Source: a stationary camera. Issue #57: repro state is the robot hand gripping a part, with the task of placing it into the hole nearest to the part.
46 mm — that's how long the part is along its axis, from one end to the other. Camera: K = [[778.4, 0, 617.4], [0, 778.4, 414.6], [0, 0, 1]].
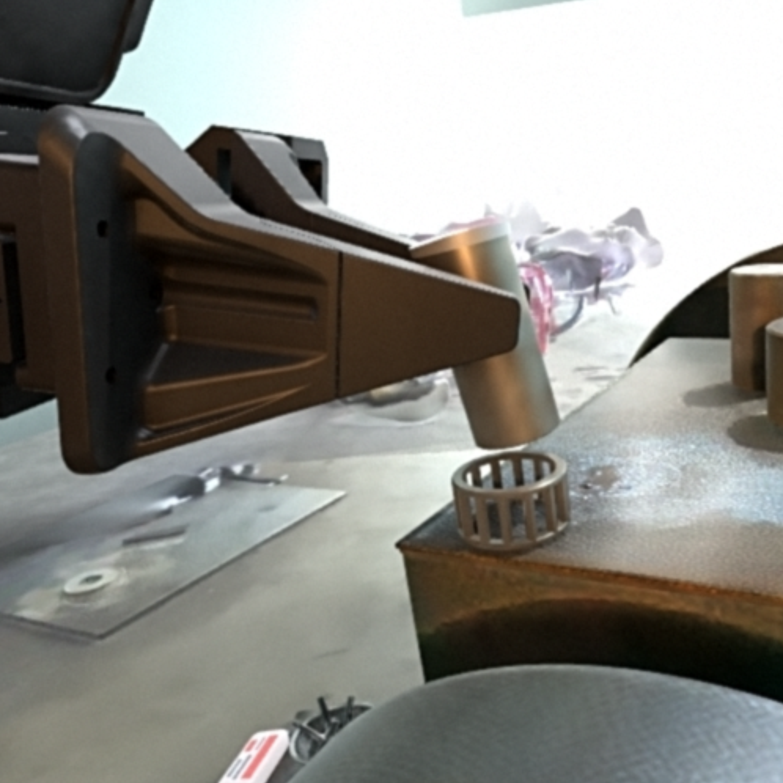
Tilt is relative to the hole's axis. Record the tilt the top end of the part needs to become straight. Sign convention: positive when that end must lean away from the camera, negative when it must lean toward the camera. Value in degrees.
-3°

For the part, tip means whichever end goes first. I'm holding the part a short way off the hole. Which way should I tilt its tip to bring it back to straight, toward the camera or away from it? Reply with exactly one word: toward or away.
away

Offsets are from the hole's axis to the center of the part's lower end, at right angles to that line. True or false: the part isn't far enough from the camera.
False

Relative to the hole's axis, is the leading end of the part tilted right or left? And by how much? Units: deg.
Right, 10°

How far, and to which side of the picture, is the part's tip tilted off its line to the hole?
10° to the right
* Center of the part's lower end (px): [518, 433]
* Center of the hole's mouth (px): [509, 469]
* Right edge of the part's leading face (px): [561, 421]
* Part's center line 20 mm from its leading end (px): [493, 349]
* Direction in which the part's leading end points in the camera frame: [0.24, 0.93, 0.28]
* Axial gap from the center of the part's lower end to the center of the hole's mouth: 5 mm
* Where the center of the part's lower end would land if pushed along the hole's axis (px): [521, 452]
